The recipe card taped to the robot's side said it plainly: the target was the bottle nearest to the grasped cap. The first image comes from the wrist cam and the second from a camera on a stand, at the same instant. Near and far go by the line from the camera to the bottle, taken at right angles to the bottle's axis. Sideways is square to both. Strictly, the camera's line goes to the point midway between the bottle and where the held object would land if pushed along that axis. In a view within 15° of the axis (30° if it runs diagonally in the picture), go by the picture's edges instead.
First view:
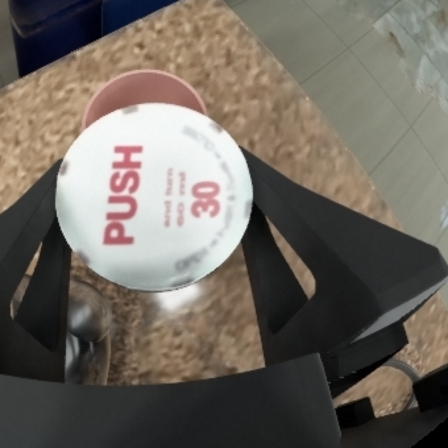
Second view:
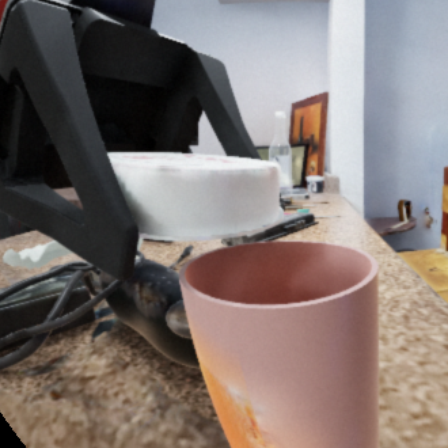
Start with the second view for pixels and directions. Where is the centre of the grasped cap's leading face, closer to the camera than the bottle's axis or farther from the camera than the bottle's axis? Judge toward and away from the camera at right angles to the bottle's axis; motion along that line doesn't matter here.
farther
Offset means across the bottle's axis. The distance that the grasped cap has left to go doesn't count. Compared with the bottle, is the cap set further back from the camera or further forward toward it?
Further back
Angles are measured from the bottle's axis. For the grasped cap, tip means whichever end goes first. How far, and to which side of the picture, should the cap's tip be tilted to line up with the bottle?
4° to the right
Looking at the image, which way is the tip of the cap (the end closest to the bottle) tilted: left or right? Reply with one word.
left
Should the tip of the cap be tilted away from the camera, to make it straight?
No
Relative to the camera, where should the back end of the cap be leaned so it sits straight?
Away from the camera
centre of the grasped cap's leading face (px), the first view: [154, 200]
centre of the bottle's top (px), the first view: [145, 125]
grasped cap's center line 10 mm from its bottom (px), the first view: [153, 192]
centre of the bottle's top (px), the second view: [277, 264]
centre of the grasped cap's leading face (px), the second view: [186, 209]
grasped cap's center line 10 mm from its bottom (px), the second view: [186, 174]
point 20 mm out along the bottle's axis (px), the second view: [273, 184]
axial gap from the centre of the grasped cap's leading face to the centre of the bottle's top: 12.2 mm
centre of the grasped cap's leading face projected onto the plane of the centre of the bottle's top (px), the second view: [189, 250]
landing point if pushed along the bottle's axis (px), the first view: [154, 204]
